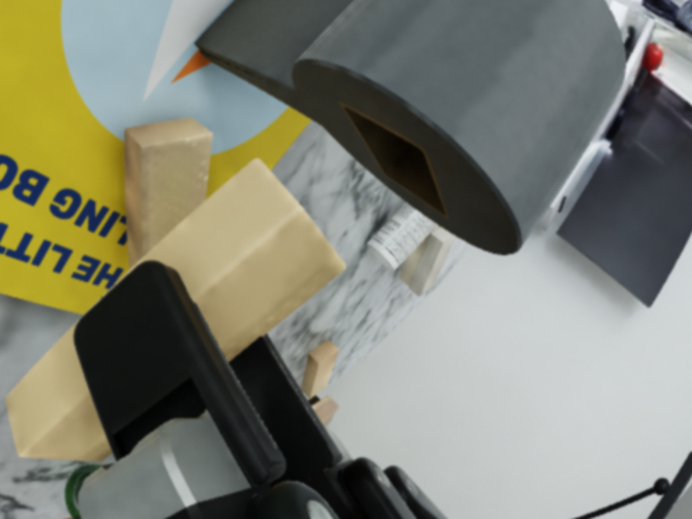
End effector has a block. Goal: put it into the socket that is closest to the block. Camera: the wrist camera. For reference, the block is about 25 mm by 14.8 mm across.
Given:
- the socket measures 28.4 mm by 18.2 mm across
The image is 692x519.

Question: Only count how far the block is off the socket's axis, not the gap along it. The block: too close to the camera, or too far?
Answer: Too close

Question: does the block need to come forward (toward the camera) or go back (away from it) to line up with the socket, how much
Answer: back, 5.8 mm

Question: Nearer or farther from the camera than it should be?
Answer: nearer

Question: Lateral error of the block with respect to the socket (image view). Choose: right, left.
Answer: Left

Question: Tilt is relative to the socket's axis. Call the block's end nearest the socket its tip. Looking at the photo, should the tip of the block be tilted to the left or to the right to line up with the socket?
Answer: To the left.

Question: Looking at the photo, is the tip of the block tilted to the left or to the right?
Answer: To the right.

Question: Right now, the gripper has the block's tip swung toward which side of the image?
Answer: Right
